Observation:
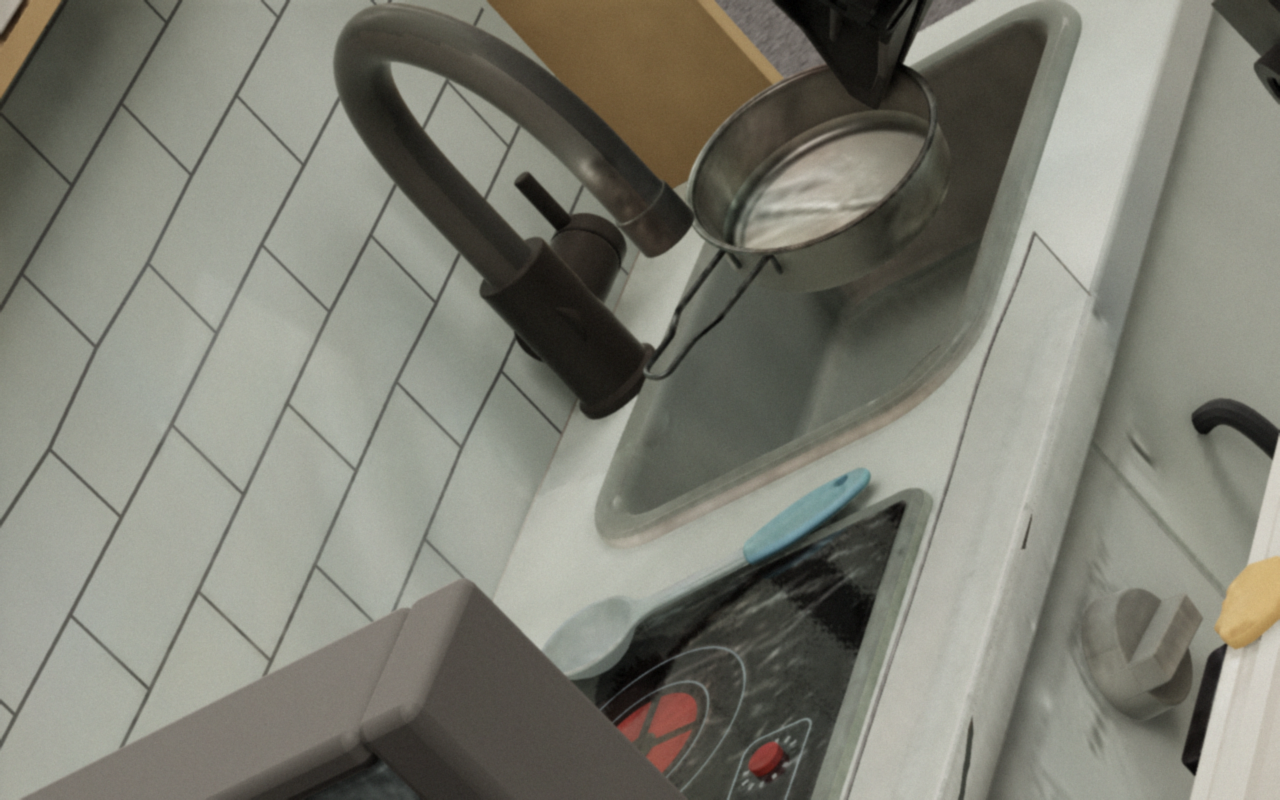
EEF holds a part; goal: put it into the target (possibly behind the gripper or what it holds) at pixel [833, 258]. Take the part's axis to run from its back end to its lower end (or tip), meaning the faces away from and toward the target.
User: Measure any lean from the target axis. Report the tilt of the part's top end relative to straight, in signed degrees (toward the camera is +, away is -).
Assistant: +16°
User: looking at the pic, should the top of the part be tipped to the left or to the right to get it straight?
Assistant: left
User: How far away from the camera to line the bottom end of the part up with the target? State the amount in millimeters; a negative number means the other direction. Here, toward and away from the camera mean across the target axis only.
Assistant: 17
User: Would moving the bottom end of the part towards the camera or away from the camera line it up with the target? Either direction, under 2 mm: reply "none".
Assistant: away
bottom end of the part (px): (841, 209)
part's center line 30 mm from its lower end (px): (808, 151)
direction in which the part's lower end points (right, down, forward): [0.43, 0.67, 0.61]
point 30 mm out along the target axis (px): (781, 201)
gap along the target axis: 19 mm
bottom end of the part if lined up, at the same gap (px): (801, 223)
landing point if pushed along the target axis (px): (873, 245)
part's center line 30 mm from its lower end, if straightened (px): (789, 151)
